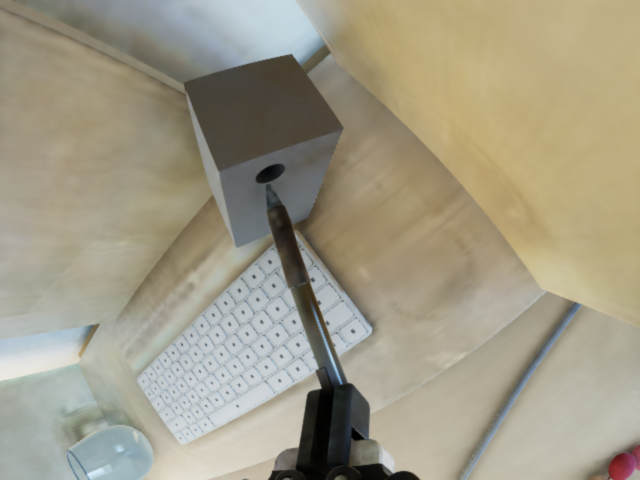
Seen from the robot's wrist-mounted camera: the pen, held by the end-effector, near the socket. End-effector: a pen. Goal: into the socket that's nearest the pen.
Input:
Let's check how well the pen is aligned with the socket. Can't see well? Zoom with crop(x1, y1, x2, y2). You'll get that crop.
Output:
crop(210, 130, 350, 270)
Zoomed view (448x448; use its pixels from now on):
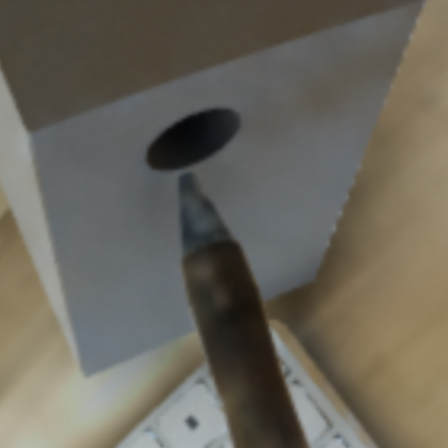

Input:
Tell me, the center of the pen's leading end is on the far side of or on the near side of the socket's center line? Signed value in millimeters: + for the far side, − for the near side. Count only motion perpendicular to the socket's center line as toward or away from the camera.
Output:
5.0

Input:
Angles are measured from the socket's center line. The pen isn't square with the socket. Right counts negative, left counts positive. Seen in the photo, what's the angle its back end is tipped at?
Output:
8°

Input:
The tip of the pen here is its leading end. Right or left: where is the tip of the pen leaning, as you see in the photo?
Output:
right

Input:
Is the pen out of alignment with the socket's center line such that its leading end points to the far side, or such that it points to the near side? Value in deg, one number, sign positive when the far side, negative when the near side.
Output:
-1

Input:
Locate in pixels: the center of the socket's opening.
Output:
(193, 140)

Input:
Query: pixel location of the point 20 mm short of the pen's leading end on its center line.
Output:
(224, 297)

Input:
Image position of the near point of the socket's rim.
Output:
(183, 118)

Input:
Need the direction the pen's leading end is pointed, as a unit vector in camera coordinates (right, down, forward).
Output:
[-0.33, -0.93, 0.19]

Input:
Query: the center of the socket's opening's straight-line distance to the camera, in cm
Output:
14.5 cm

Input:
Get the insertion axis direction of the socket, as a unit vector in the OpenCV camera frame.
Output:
[-0.46, -0.87, 0.20]

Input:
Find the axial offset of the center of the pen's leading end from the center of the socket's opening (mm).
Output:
2.1 mm

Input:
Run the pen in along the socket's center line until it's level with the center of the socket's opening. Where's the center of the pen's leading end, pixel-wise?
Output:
(180, 163)

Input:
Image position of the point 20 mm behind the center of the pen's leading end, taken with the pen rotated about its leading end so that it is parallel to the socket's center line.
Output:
(243, 289)
